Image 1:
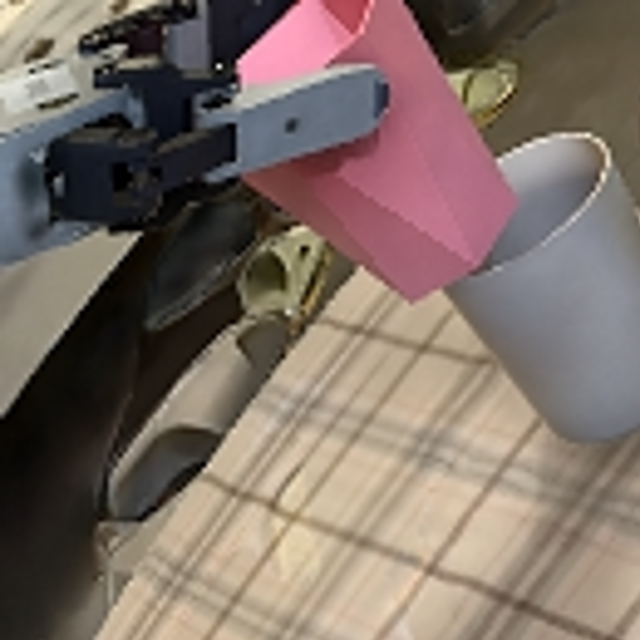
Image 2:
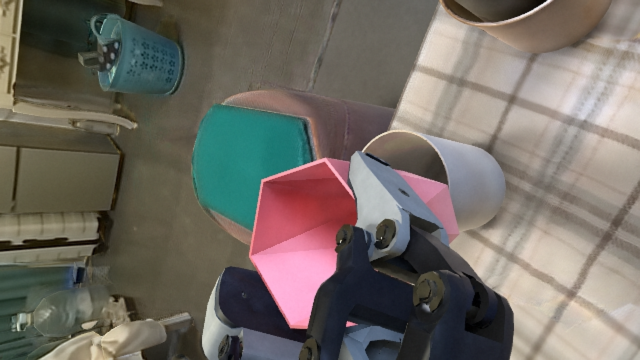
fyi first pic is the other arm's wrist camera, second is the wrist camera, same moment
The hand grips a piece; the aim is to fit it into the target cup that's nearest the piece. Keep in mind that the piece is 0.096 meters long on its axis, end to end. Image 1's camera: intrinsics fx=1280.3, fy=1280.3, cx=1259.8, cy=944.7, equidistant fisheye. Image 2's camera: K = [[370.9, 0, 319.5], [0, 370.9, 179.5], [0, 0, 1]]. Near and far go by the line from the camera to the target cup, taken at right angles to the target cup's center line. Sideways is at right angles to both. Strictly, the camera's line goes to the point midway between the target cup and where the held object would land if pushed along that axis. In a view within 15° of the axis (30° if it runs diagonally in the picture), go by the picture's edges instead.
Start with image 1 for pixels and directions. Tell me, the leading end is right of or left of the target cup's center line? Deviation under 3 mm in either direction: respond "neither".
Left
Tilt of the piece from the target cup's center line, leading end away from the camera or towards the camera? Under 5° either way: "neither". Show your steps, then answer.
If it were straight, the piece would be seen about 60° from end-on
It's seen about 59° from end-on
Its tail end leans 60 - 59 = 1° towards the camera, so its leading end points away from the camera
So: neither
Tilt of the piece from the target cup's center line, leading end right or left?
Right
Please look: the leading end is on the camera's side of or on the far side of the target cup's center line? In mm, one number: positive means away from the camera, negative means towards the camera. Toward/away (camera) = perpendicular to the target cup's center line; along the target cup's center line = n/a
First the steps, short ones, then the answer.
Image 1: leading end at (451, 238), target cup at (513, 203)
Image 2: leading end at (414, 216), target cup at (395, 187)
Let g be the gap along the axis, d the offset away from image 1's camera, and s the offset to the right in image 1
s ≈ -23.4 mm
In image 1 it looks 2.4 mm out along the axis: 0.87 g + 0.5 d + 0.01 s = 2.4
In image 2 it looks 16.9 mm across the axis (down is positive): 0.6 d - 0.8 s = 16.9
Solving: g = 4.8 mm, d = -3.0 mm
So: -3.0
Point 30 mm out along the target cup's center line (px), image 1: (476, 141)
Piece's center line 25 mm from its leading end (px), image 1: (412, 193)
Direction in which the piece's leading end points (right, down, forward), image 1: [0.08, 0.19, 0.98]
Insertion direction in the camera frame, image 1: [0.01, 0.28, 0.96]
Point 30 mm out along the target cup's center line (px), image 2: (366, 187)
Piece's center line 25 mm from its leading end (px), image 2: (394, 222)
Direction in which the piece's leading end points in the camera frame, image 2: [0.63, -0.05, 0.77]
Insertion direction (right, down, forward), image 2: [0.70, 0.02, 0.71]
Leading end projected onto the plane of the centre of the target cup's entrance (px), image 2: (418, 215)
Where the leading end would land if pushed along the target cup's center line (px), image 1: (458, 247)
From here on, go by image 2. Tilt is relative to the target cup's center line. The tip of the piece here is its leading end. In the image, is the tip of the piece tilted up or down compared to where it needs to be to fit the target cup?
up
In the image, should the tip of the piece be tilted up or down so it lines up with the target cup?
down
